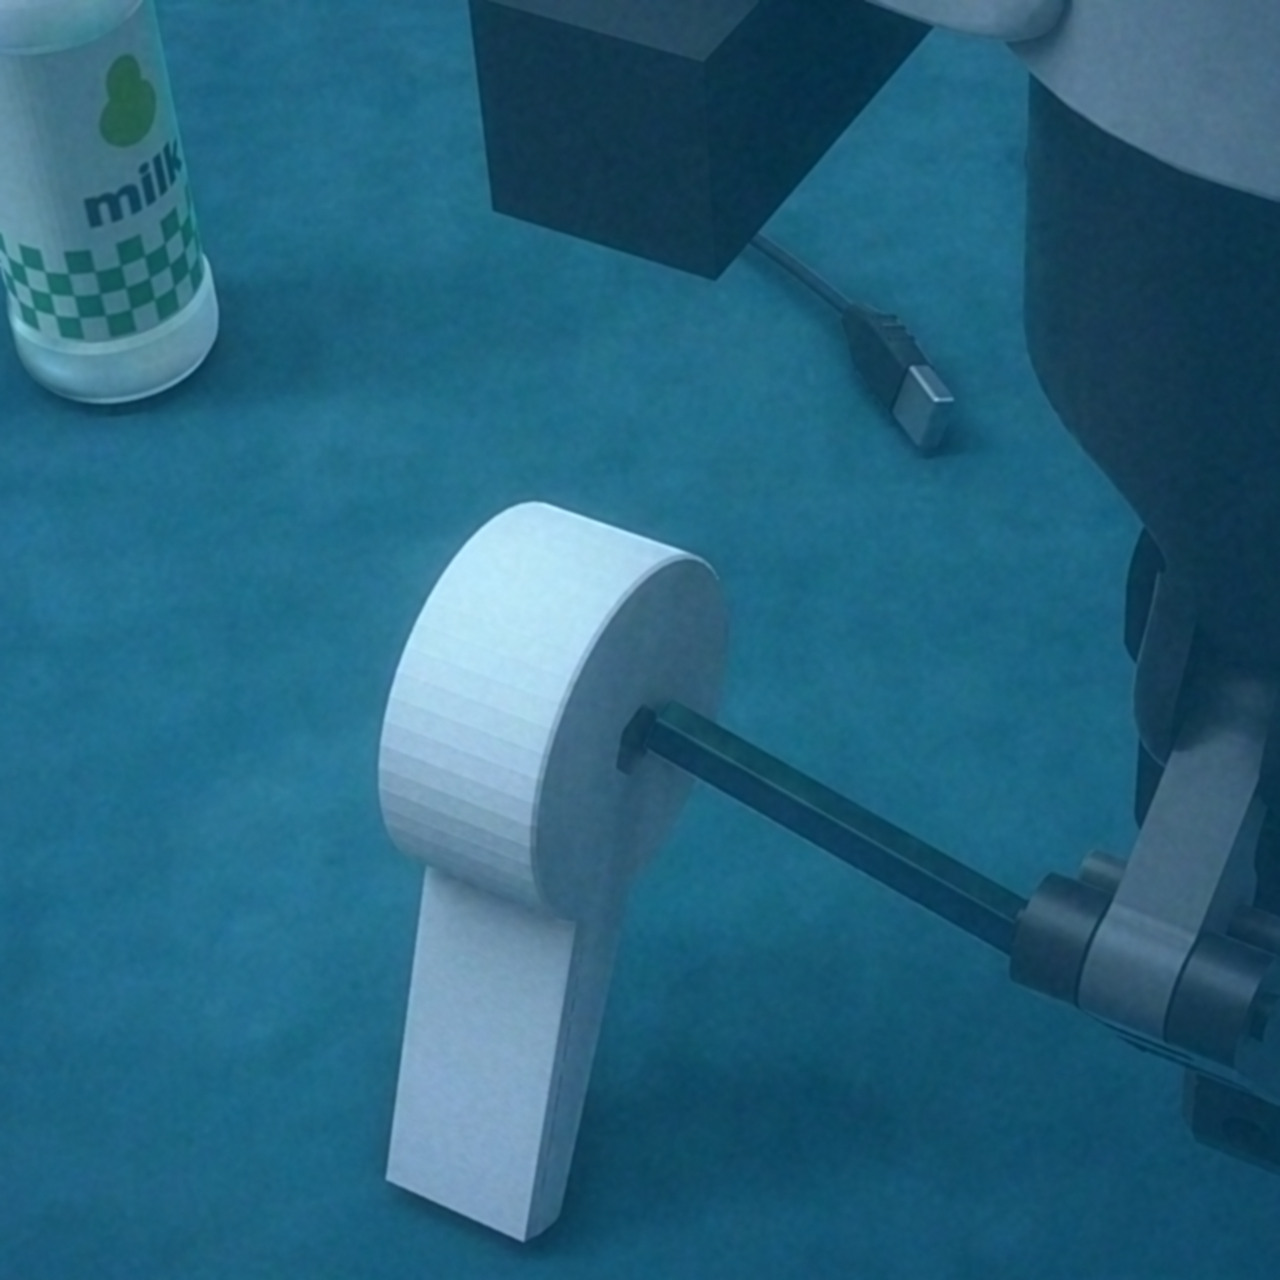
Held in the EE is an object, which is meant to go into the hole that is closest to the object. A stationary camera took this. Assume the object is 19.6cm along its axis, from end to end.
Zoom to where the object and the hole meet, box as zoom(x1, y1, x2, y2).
zoom(580, 570, 880, 870)
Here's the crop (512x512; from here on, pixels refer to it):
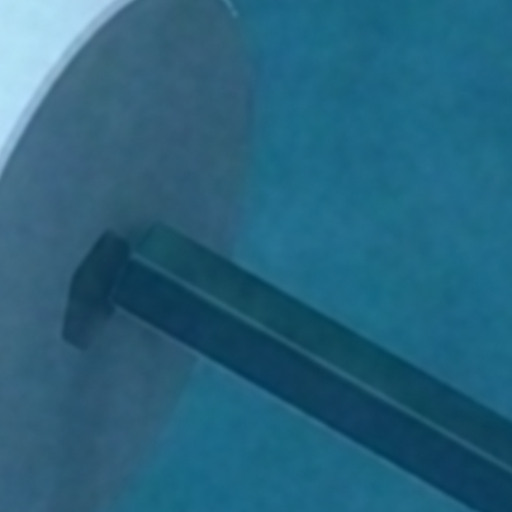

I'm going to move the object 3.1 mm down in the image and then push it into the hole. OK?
No. Tilt the object's rear end 9° up in the image and 12° toward the camera, pivoting on its leading end. Then make that move, and push it straight in.
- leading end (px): (135, 263)
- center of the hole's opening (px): (96, 290)
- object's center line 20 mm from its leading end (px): (353, 387)
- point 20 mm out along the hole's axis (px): (318, 373)
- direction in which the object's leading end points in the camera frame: [-0.85, -0.48, 0.21]
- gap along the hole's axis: 2.2 mm
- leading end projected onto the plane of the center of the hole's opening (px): (111, 254)
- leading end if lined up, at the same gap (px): (119, 299)
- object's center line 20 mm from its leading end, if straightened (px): (358, 345)
